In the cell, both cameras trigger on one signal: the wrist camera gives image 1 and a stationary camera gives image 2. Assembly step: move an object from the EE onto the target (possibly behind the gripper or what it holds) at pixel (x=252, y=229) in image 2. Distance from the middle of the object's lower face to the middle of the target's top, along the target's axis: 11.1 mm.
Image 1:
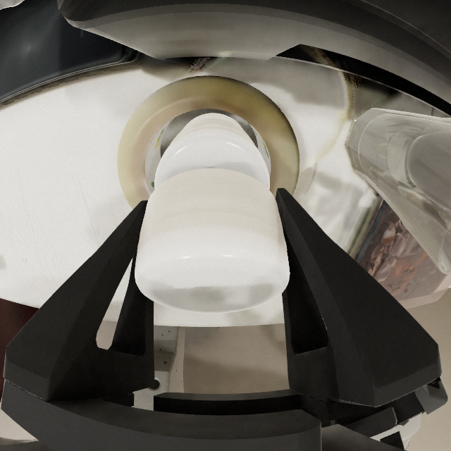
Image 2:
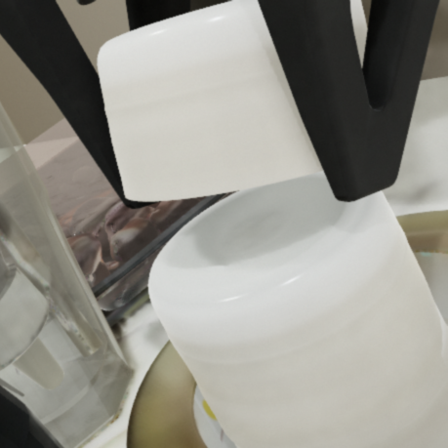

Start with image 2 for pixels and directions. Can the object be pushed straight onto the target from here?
Not yet. Swing the object's tail end 15 degrees left and 12 degrees towards the camera, pivoting on its leading end. Shift the object 5.3 mm left and 4.2 mm towards the camera. Then push it straight on.
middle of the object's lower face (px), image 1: (212, 220)
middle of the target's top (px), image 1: (212, 193)
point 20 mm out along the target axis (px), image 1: (211, 217)
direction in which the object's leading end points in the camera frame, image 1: [-0.04, -0.80, 0.60]
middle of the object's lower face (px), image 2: (250, 166)
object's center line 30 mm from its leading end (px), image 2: (220, 22)
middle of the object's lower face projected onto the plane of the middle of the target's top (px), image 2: (271, 210)
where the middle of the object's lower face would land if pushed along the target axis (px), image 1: (212, 206)
